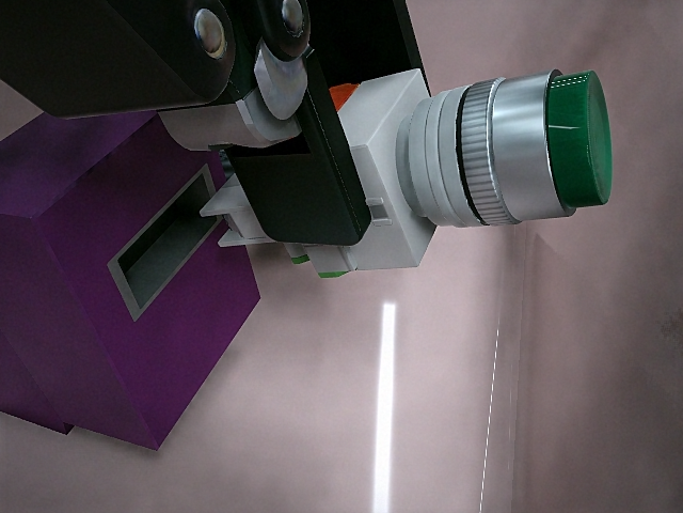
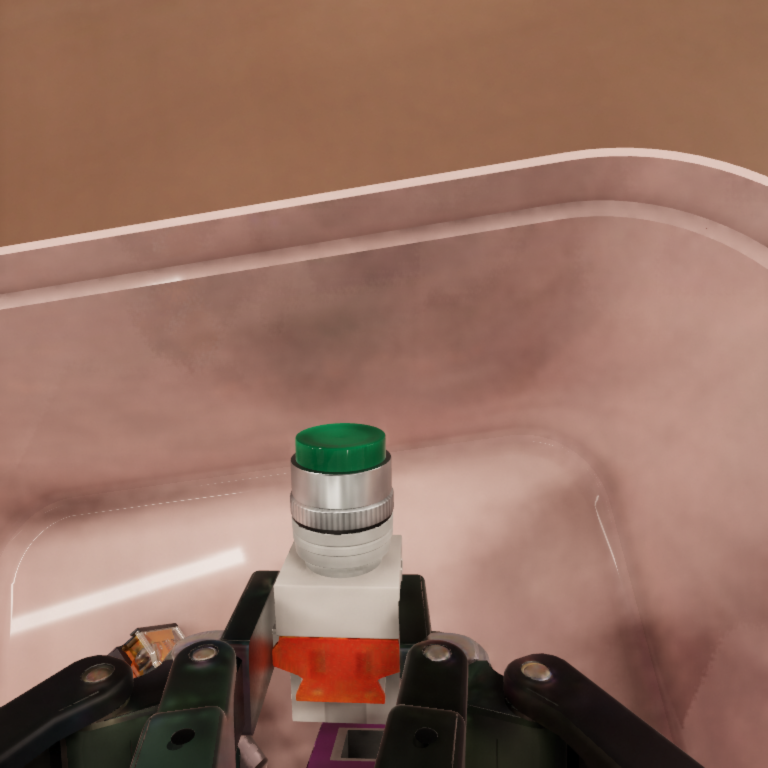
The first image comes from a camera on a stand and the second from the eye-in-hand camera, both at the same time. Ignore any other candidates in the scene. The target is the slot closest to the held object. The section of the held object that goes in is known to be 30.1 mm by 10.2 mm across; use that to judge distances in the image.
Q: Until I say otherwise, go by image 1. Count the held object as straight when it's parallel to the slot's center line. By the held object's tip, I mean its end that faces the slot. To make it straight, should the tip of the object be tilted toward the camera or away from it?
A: The tip should be tilted 11.3° toward the camera.

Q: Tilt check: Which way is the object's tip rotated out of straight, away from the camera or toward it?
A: The tip is rotated 11.3° away from the camera.

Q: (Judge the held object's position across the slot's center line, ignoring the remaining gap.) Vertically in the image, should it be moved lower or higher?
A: Lower

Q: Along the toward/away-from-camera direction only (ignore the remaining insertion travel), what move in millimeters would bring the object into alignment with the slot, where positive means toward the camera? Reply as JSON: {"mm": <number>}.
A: {"mm": 9}

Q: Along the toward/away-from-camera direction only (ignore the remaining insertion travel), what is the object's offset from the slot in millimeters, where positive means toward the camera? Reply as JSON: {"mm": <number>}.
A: {"mm": -9}

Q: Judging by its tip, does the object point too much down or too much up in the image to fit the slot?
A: down

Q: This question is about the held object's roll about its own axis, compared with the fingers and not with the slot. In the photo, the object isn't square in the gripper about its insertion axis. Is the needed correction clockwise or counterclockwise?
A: Counterclockwise
